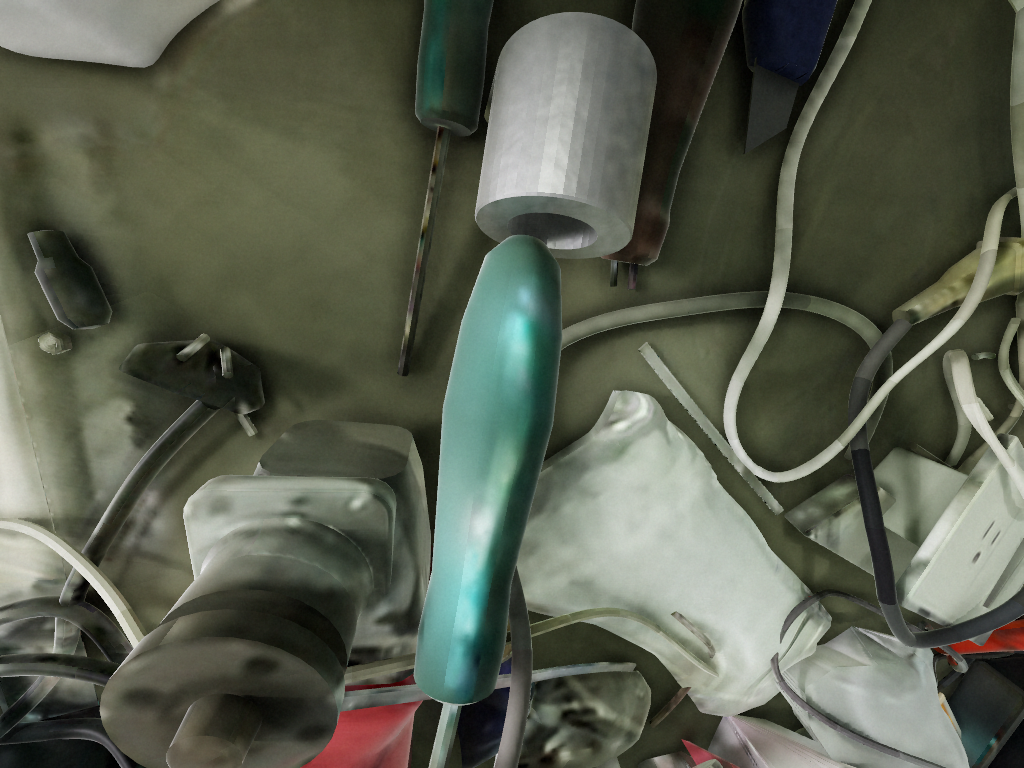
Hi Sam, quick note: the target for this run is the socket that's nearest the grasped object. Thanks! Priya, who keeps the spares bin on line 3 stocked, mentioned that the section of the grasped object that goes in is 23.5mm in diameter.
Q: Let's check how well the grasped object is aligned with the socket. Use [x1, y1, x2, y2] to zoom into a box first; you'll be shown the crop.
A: [390, 130, 770, 510]
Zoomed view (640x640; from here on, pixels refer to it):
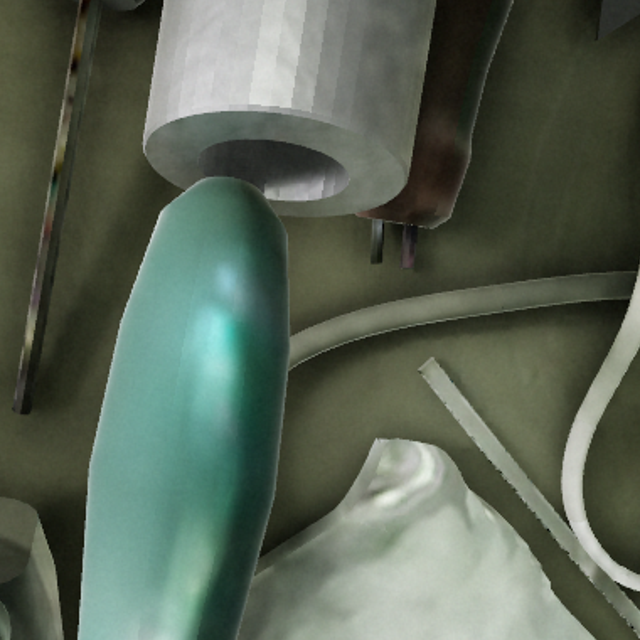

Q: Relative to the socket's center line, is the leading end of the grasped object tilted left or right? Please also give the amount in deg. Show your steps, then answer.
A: Leading end at (232, 189)
50 mm back along its center line: (178, 484)
If it were straight, that would be at (187, 484)
The difference has a component of 7.4 px left
At about 6.18 px/mm, that's 7.4 / 6.18 = 1.2 mm
Its rear end leans asin(1.2 / 50) = 1° that way, so its leading end points right
=> 1 degree right

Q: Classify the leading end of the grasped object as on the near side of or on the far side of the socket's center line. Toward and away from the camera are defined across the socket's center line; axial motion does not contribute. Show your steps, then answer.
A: Leading end at (232, 189), socket at (272, 173)
Gap along the axis ≈ 1.4 mm
Pushed straight in, it lands at (234, 181)
Its miss has a component of 13.2 px to the far side
Scale that way ≈ 2.27 px/mm
Offset = 13.2 / 2.27 = 5.8 mm
=> far side

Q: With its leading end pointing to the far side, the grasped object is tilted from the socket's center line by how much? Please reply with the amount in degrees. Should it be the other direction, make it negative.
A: 10
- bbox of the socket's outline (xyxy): [197, 139, 348, 200]
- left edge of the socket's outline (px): (196, 162)
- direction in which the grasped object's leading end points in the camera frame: [0.18, -0.97, 0.16]
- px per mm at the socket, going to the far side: 2.4
